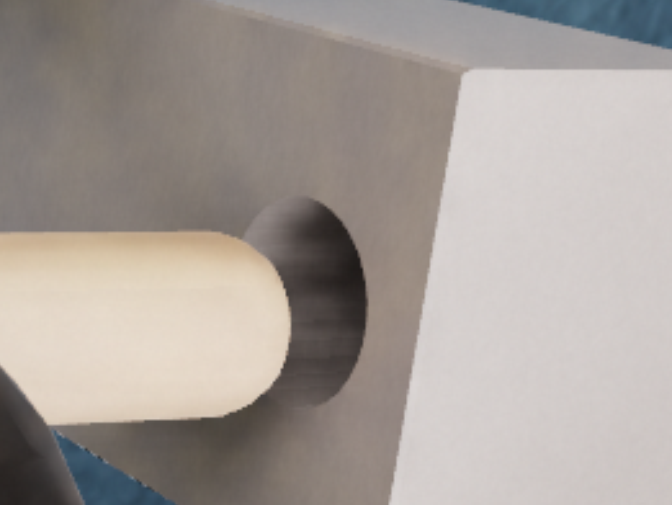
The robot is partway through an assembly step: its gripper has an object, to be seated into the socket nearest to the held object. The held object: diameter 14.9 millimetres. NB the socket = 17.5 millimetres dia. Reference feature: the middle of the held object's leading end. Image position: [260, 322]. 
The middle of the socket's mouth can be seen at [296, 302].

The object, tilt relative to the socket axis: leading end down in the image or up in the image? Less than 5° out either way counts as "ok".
ok
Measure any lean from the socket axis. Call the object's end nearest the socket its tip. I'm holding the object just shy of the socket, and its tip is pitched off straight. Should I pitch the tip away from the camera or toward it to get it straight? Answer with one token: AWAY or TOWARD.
AWAY
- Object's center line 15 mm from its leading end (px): [102, 327]
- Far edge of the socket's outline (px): [230, 306]
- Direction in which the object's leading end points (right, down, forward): [0.92, -0.03, 0.39]
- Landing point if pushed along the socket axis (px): [293, 321]
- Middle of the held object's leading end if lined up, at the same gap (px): [262, 304]
